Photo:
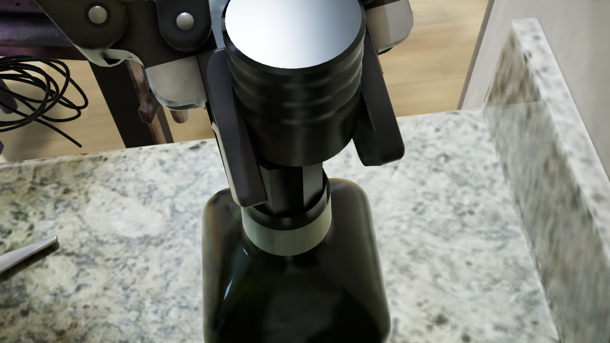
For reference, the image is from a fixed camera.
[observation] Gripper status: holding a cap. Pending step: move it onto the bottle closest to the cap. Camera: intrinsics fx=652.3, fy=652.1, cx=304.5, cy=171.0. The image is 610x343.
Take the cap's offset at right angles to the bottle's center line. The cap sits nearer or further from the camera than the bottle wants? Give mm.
Nearer, 9.5 mm.
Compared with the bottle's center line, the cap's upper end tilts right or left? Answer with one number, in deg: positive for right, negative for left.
0
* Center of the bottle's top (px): (280, 134)
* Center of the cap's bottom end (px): (297, 116)
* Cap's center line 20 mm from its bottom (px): (295, 64)
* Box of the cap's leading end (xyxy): [238, 70, 357, 166]
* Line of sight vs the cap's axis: 36°
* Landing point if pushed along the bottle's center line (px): (299, 160)
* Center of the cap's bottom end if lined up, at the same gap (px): (276, 88)
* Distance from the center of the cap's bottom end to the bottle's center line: 10.8 mm
